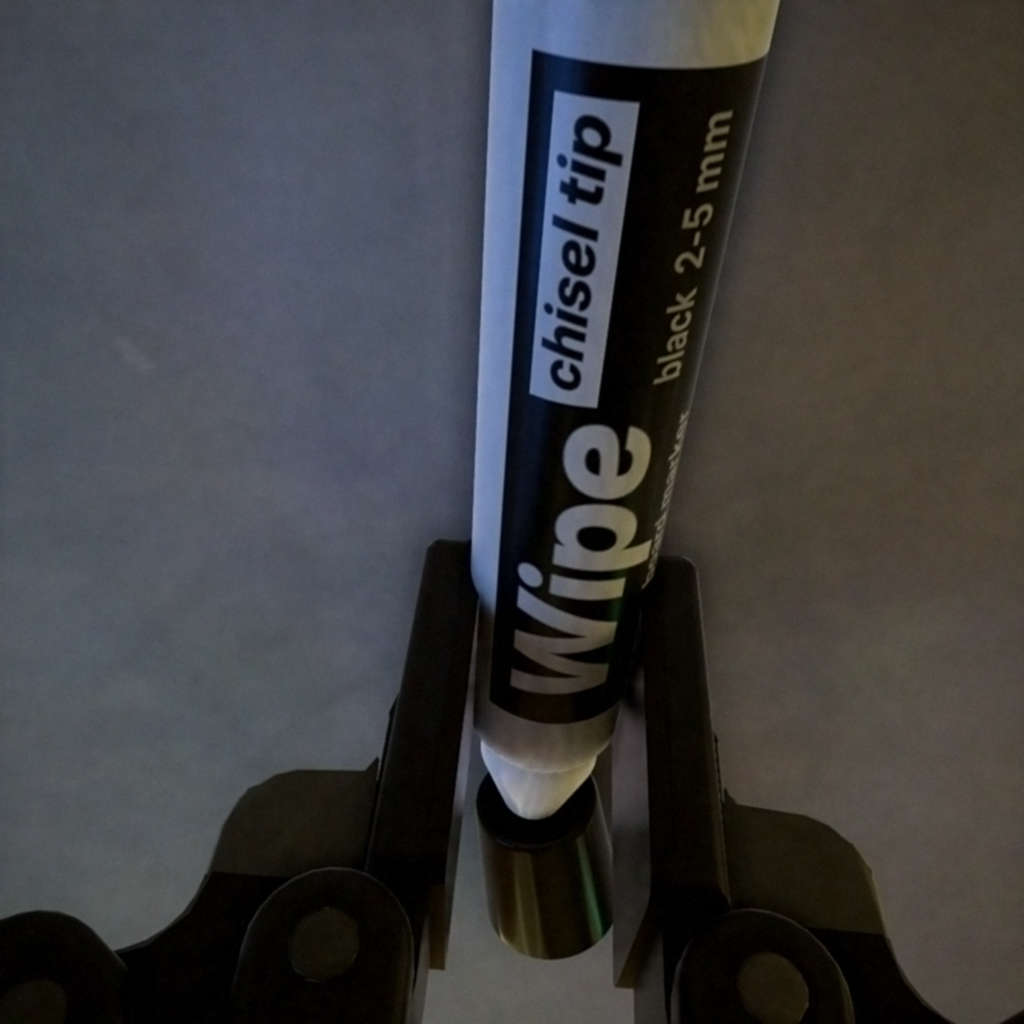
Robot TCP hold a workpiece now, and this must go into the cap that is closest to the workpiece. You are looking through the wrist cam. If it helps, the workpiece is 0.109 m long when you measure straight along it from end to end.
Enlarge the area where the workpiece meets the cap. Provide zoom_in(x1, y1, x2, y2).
zoom_in(310, 500, 780, 970)
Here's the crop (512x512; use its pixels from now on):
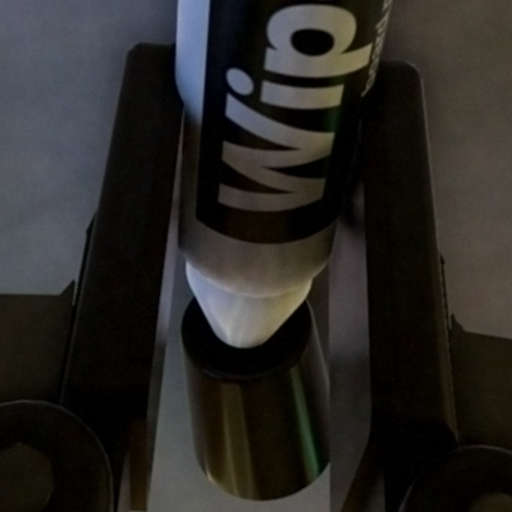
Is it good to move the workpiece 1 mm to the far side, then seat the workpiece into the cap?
Not yet. Swing the workpiece's rear end 10° left and 7° to the far side, pivoting on its leading end. Then make that move, and slide it straight in.
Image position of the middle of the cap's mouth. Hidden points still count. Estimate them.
[245, 322]
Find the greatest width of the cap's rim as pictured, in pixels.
120
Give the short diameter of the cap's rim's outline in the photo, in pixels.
98
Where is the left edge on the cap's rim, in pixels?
[186, 333]
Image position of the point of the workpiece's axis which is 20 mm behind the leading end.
[256, 211]
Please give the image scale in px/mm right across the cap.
8.2
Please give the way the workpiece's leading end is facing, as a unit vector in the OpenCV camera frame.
[-0.06, 0.77, 0.63]
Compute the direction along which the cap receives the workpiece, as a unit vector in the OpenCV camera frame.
[0.13, 0.83, 0.55]
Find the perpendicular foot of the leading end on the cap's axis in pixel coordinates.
[244, 313]
